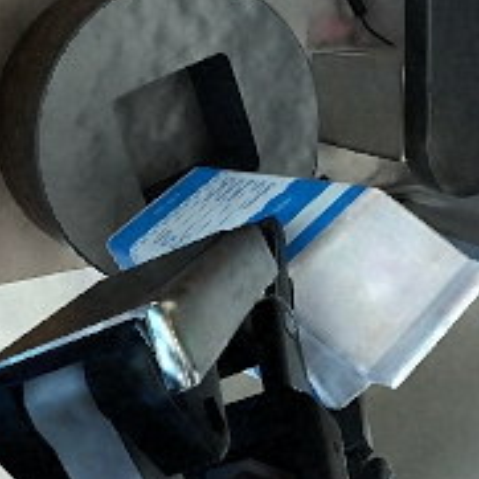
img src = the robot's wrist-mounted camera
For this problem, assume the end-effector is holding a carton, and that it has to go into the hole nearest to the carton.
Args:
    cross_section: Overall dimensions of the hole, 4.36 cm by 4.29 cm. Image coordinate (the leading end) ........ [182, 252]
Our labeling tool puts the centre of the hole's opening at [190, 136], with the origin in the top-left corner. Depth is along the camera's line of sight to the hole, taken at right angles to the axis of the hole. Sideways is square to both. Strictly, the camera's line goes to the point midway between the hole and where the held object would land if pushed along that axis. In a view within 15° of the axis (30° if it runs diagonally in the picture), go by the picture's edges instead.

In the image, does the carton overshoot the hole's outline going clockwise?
No.
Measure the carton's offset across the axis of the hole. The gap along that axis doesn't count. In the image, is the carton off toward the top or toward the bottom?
Bottom
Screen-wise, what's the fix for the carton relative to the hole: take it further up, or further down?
Take it further up on the screen.
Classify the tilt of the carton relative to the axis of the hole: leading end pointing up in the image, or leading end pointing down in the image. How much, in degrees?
down, 6°
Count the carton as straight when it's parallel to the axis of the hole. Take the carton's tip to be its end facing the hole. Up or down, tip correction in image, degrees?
Up 6°
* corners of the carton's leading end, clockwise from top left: [101, 241], [198, 162], [254, 260], [166, 340]
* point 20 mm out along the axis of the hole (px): [222, 145]
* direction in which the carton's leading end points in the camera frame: [-0.60, -0.05, 0.80]
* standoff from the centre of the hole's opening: 15.4 mm
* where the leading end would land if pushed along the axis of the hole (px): [159, 240]
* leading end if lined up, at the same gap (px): [214, 143]
